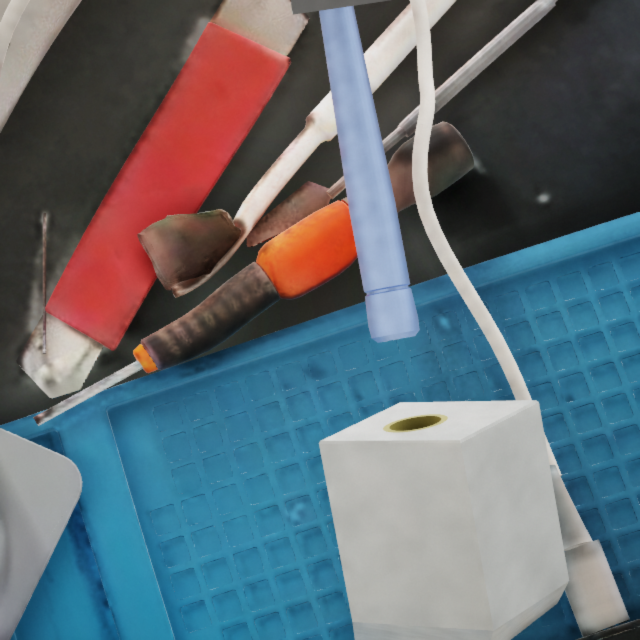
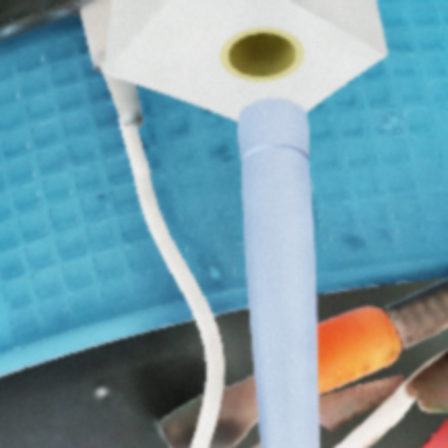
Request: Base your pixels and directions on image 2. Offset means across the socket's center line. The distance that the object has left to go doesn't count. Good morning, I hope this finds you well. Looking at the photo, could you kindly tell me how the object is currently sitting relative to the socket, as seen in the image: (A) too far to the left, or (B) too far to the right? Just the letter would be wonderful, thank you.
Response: B
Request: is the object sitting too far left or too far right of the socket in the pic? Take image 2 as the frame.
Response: too far right
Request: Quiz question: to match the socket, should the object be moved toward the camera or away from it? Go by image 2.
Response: Away from it
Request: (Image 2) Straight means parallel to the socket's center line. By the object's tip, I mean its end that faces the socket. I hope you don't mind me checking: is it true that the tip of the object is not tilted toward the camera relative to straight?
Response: No
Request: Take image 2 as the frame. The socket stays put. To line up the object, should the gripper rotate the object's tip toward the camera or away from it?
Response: Rotate the tip 11° away from the camera.
